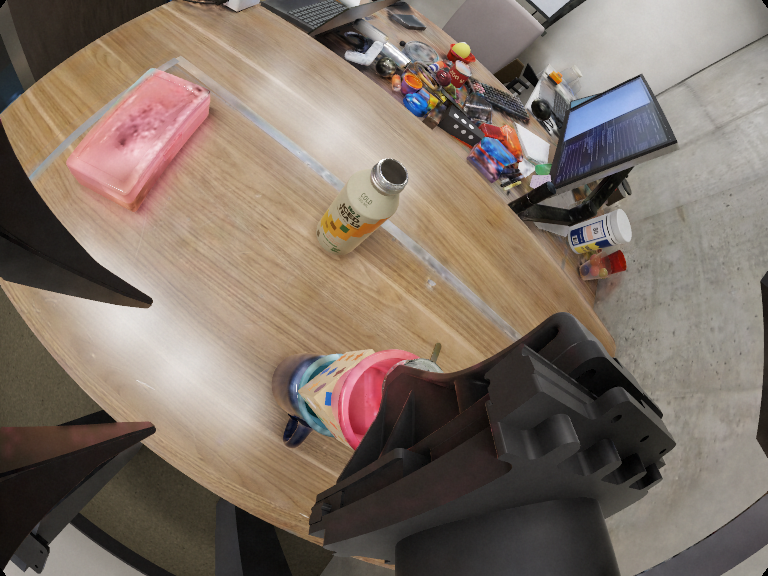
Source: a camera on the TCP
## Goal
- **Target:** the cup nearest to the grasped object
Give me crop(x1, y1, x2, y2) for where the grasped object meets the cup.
crop(270, 270, 480, 480)
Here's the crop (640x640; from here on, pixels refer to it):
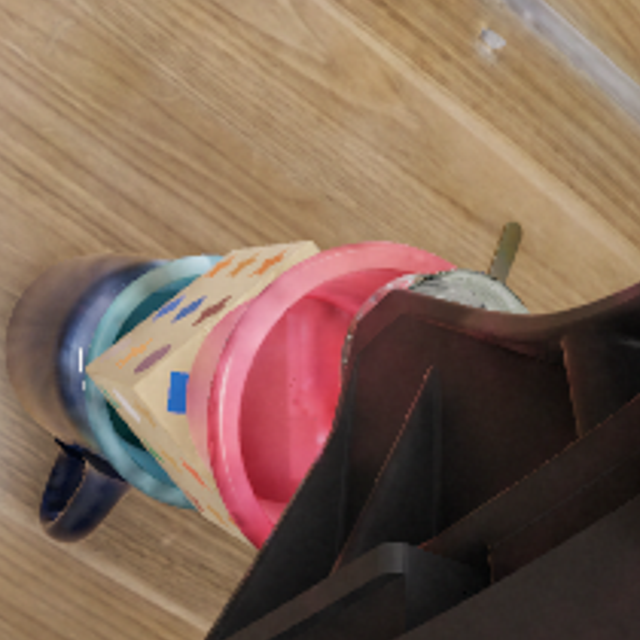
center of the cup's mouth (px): (384, 420)
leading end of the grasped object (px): (421, 367)
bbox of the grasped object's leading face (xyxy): [335, 273, 498, 458]
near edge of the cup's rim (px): (241, 397)
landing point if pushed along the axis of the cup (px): (410, 366)

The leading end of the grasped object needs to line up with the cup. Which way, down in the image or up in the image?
down

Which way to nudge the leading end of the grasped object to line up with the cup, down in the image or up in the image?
down

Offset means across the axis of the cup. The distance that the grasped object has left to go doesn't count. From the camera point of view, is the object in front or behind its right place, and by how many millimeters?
Behind, 3.8 mm

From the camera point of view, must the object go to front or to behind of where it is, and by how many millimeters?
To front, 3.8 mm
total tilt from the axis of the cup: 0 deg
